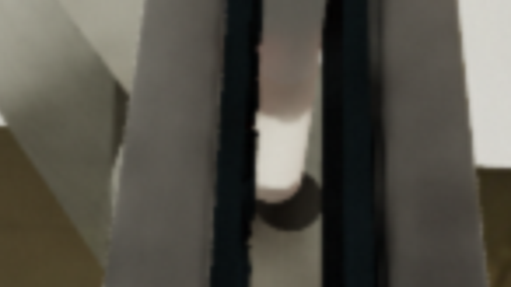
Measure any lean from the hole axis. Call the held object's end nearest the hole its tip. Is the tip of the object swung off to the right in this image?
Yes.
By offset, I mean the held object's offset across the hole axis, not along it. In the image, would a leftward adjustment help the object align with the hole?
No
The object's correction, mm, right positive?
2.3 mm
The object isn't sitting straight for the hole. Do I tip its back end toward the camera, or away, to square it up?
Away
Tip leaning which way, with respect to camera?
Away from the camera.
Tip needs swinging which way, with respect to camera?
Toward the camera.
